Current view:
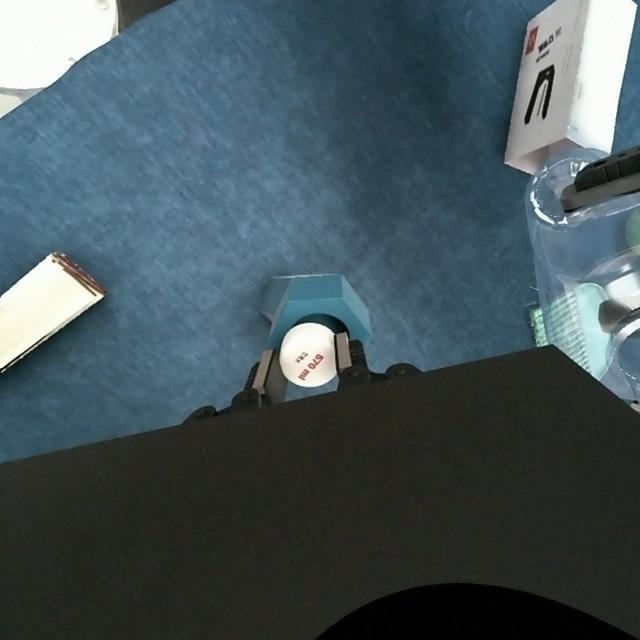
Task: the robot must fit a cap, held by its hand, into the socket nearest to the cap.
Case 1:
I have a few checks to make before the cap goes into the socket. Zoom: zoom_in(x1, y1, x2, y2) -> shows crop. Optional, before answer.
zoom_in(250, 290, 370, 410)
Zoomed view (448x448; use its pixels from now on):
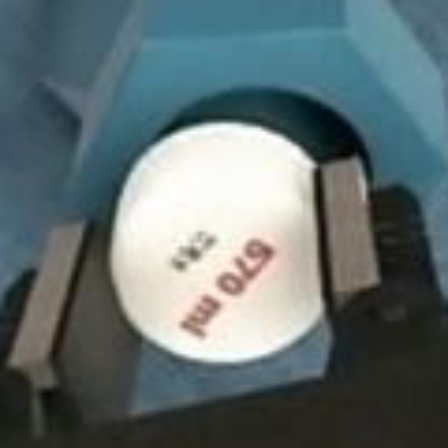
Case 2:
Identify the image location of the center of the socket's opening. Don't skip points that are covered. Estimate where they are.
(259,181)
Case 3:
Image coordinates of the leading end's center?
(226,214)
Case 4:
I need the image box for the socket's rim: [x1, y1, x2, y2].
[146, 86, 373, 266]
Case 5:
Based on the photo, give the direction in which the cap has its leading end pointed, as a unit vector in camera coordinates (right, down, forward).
[0.01, -0.45, 0.89]
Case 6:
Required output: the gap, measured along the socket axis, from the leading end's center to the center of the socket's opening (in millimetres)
3.0
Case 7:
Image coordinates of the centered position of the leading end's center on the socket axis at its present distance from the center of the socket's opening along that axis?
(258,193)
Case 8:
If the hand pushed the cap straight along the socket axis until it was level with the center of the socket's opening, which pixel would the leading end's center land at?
(227,202)
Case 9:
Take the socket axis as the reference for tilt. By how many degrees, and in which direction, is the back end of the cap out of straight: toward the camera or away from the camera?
8°, toward the camera
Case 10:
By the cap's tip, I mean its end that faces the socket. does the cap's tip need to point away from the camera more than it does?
no
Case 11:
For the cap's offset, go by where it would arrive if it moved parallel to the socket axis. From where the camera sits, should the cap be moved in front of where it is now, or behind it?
in front
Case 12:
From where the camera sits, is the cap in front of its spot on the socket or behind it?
behind
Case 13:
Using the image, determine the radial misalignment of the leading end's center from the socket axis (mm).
6.5
